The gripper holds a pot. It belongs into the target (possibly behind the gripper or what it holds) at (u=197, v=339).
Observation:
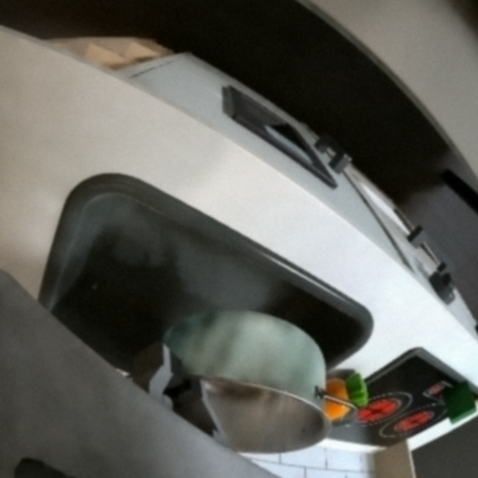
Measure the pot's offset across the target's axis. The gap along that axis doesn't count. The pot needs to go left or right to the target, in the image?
Left

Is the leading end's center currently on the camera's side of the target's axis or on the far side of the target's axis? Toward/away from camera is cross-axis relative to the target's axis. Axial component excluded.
Camera's side

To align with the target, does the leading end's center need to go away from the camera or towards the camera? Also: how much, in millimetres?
9.0 mm away

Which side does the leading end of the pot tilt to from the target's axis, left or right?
Right

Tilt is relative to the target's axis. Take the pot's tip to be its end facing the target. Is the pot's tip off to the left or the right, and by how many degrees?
The right, 8.8°

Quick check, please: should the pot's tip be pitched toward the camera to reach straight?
No

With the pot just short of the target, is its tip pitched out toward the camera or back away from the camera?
Out toward the camera
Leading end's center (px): [242, 355]
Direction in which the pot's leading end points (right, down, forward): [0.28, -0.63, 0.73]
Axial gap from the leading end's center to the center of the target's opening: 18.7 mm
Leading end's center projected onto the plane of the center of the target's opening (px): [242, 333]
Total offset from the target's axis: 34.2 mm
